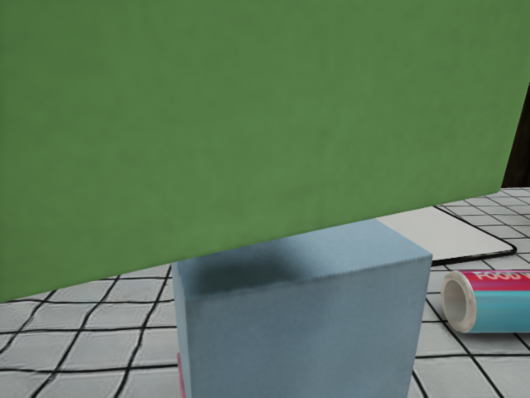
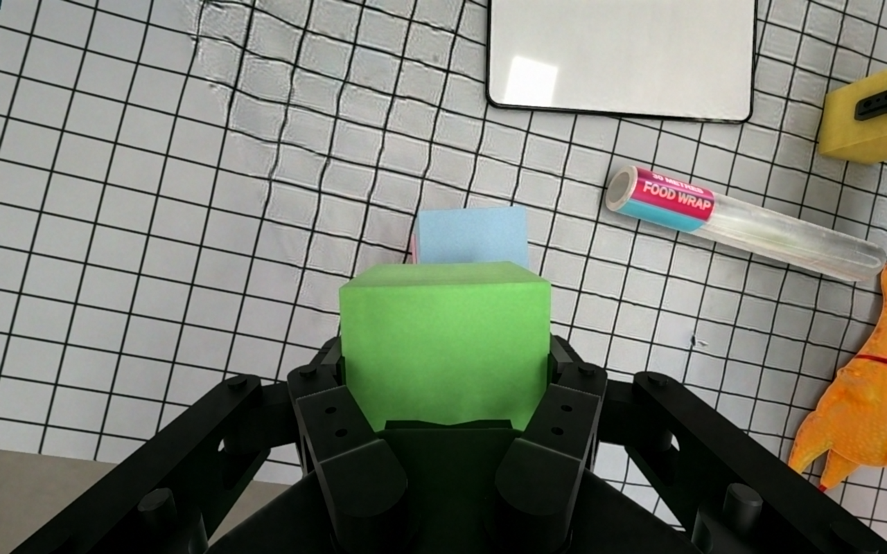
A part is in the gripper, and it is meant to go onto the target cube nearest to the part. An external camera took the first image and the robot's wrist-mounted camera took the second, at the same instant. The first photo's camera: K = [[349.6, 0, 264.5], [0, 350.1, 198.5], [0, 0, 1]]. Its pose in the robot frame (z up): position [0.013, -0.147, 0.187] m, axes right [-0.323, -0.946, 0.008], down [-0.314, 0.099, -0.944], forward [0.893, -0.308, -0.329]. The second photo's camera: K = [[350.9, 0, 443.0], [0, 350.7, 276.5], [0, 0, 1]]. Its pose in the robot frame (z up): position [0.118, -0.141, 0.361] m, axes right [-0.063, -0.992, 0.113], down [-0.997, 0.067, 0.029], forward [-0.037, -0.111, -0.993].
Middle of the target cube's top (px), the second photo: (475, 264)
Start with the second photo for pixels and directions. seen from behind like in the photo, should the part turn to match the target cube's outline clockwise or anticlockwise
anticlockwise
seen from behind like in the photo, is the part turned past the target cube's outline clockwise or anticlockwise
clockwise
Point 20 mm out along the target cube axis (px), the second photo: (483, 263)
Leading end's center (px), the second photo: (444, 325)
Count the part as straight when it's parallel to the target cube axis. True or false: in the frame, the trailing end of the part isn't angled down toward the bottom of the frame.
False
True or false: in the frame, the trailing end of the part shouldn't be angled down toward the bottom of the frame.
True
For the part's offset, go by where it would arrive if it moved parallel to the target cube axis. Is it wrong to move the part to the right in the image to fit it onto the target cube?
No
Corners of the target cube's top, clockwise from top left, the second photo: (416, 209), (526, 204), (532, 315), (424, 324)
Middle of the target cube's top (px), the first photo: (276, 221)
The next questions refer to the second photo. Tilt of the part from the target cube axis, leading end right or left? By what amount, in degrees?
5.5 degrees right
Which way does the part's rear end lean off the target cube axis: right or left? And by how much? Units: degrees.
5.5 degrees left
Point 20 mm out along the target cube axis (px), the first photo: (277, 165)
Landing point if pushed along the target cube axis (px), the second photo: (438, 317)
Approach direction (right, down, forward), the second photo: [-0.11, -0.03, 0.99]
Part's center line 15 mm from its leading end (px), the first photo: (207, 84)
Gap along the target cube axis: 30.7 mm
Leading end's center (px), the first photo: (216, 159)
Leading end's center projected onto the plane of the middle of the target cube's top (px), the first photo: (221, 285)
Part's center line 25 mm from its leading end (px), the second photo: (445, 340)
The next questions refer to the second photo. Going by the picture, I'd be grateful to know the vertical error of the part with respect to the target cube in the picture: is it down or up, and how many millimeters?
Down, 34.1 mm
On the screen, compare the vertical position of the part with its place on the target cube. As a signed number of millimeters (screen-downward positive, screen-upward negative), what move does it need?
-34.1 mm
